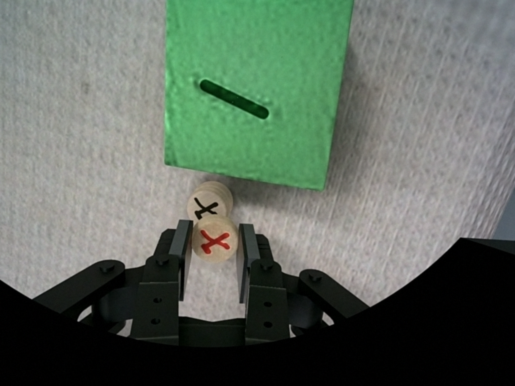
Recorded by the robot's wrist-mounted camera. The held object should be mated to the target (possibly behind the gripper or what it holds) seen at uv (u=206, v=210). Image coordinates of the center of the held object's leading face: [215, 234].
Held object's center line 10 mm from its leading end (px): [215, 243]
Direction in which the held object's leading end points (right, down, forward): [-0.09, -0.33, 0.94]
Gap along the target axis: 13.8 mm
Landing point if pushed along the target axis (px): [222, 225]
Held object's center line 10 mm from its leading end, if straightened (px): [209, 241]
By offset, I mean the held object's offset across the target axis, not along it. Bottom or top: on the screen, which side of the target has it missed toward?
bottom
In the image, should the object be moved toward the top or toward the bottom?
Top
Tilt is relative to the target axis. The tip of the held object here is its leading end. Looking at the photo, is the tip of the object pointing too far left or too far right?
It's pointing too far left.
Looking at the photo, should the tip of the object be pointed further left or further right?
It should be pointed further right.
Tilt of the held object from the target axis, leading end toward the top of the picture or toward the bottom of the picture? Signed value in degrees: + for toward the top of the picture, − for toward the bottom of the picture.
4
